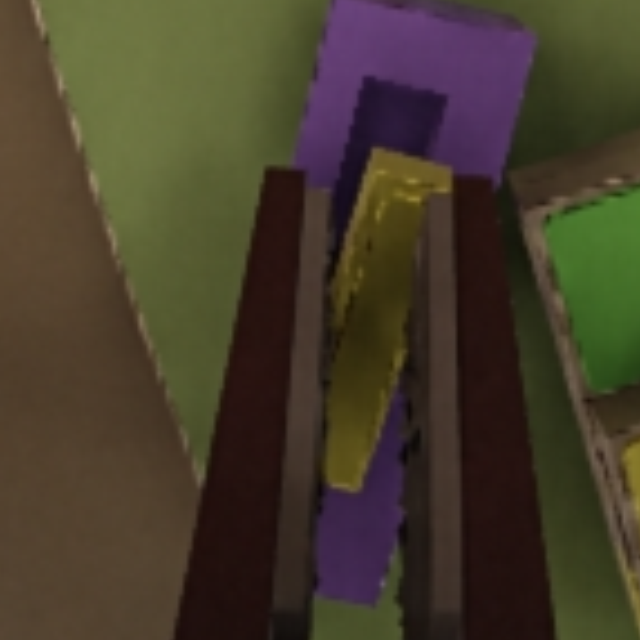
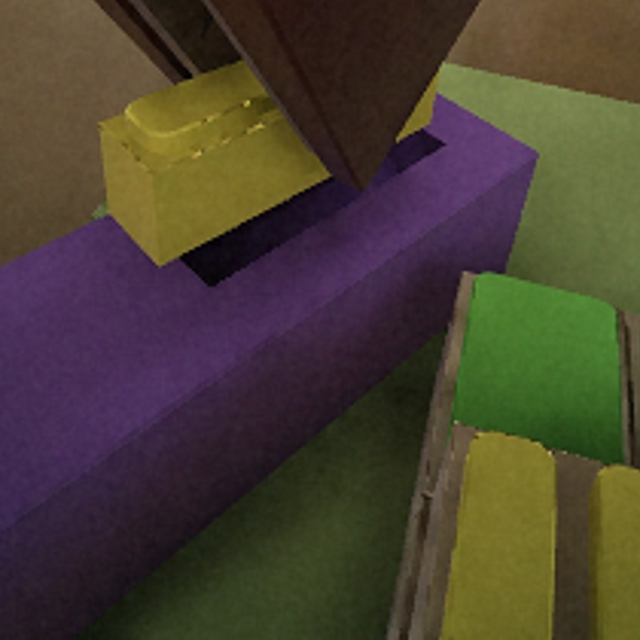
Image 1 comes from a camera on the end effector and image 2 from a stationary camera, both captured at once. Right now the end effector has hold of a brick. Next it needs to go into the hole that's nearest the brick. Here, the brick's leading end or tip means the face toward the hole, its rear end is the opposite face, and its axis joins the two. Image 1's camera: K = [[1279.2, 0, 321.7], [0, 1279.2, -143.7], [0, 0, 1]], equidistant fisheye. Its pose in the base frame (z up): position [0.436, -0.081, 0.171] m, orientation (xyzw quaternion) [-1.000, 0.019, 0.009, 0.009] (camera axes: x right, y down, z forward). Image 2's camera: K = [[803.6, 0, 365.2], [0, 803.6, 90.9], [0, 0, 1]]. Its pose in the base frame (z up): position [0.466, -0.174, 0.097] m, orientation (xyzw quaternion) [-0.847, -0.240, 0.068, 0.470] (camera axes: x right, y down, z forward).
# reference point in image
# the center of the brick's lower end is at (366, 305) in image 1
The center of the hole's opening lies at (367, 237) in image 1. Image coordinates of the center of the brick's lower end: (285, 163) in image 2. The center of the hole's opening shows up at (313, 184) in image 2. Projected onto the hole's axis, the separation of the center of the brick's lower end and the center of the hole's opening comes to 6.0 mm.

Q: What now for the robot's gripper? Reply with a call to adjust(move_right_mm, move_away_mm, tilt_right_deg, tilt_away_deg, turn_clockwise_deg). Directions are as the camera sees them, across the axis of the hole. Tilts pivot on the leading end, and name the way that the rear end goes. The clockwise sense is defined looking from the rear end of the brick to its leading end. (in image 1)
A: adjust(0.5, -5.3, 0, -1, -3)
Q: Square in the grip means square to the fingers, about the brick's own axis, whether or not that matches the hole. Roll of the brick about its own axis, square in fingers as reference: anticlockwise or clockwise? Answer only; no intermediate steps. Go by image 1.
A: clockwise
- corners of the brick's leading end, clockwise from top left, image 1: (373, 146), (451, 167), (358, 450), (284, 431)
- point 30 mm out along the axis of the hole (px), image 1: (373, 339)
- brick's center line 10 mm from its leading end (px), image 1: (367, 341)
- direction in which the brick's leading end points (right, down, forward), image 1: [0.02, 0.00, 1.00]
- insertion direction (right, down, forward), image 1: [0.02, 0.02, 1.00]
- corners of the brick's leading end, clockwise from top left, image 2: (108, 212), (377, 88), (430, 123), (158, 266)
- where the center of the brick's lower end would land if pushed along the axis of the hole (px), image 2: (282, 211)
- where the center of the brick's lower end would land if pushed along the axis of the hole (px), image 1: (365, 286)
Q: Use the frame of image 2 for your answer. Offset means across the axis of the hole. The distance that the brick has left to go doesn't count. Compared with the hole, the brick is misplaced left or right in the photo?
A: Left
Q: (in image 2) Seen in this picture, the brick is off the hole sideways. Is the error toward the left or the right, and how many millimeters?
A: Toward the left, 2.9 mm
